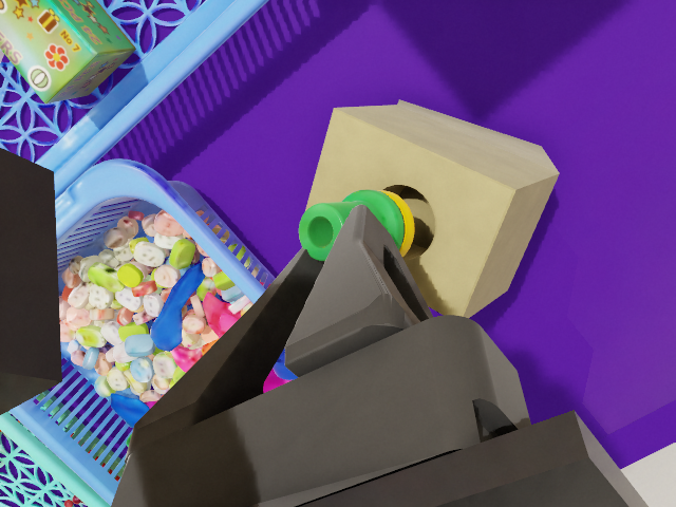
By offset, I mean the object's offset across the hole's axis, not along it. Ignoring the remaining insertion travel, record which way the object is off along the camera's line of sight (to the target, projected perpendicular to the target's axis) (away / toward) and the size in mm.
Toward, 2.7 mm

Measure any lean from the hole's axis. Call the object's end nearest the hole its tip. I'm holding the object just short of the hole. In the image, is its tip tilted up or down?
Down

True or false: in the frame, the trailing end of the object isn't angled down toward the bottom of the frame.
True
